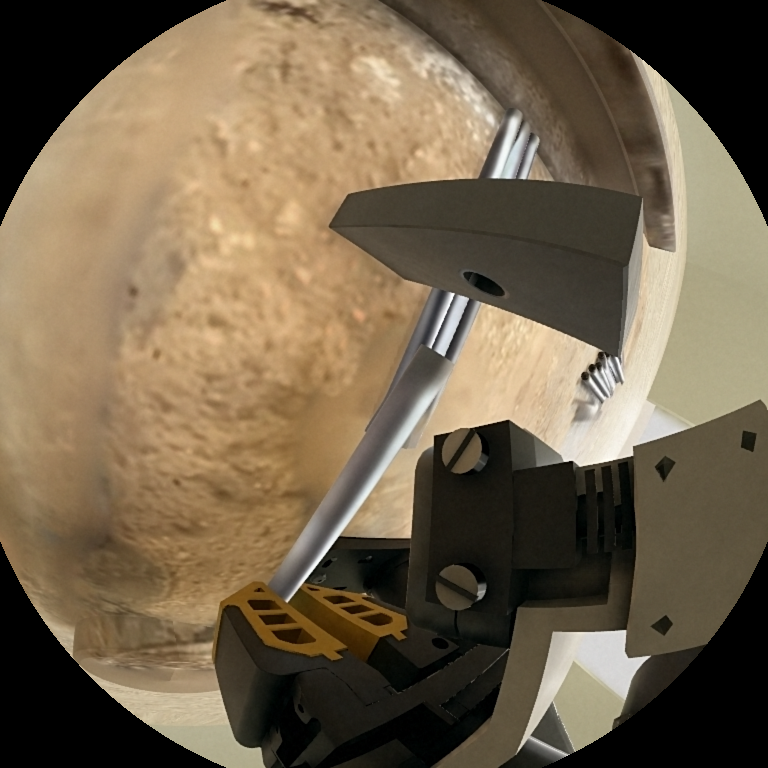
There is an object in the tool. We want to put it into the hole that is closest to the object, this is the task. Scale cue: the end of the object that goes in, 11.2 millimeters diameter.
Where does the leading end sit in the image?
(438, 354)

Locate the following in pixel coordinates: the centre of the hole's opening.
(483, 284)

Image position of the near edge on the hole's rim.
(487, 277)

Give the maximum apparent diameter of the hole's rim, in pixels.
47 px

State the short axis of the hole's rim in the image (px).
14 px

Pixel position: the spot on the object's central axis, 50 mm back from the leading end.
(350, 490)

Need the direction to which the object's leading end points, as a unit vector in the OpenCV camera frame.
[0.52, -0.84, -0.12]

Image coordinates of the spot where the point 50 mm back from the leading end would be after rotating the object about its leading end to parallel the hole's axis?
(360, 492)

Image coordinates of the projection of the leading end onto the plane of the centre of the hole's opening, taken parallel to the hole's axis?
(476, 279)

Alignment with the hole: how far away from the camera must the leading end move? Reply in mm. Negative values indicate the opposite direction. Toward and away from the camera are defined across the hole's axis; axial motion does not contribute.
1

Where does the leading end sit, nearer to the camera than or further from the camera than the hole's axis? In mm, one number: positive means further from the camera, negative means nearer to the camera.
-1

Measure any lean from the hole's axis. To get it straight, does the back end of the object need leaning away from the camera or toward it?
Away from the camera

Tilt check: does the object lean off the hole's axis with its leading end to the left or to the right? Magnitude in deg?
Right, 3.8°

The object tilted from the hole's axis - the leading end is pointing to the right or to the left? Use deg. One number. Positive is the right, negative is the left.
3.8
